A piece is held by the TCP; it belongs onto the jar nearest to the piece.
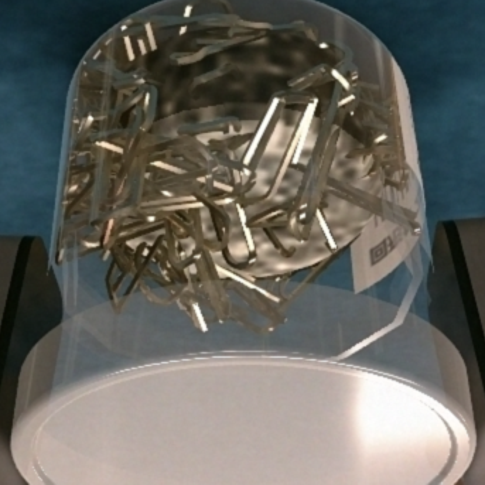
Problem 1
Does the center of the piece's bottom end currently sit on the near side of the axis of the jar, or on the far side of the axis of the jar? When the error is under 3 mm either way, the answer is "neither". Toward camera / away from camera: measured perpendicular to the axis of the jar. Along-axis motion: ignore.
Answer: neither
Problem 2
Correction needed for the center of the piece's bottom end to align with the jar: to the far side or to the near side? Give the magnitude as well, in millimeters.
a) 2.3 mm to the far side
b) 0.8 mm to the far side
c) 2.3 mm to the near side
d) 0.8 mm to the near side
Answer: a
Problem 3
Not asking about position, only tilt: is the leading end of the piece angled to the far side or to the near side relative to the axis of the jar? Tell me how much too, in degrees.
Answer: far side, 1°
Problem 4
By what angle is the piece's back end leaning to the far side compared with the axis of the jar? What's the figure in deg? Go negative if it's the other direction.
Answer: -1
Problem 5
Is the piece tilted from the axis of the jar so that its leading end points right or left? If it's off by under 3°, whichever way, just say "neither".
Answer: neither
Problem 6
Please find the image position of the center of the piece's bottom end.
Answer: (243, 399)
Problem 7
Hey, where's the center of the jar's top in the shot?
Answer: (241, 293)
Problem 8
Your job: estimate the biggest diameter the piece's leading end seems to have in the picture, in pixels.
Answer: 448 px
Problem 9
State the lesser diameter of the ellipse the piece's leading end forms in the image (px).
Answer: 204 px
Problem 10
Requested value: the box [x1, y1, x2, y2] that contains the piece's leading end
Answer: [19, 279, 467, 484]
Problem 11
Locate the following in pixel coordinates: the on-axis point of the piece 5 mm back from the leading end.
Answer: (244, 435)
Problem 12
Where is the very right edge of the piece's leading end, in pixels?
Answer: (464, 396)
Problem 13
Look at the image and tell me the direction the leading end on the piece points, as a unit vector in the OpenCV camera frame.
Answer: [-0.01, -0.80, 0.60]
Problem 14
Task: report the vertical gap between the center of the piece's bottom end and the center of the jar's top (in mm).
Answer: 17.3 mm
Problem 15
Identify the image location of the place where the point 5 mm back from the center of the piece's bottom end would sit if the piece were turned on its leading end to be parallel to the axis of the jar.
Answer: (244, 435)
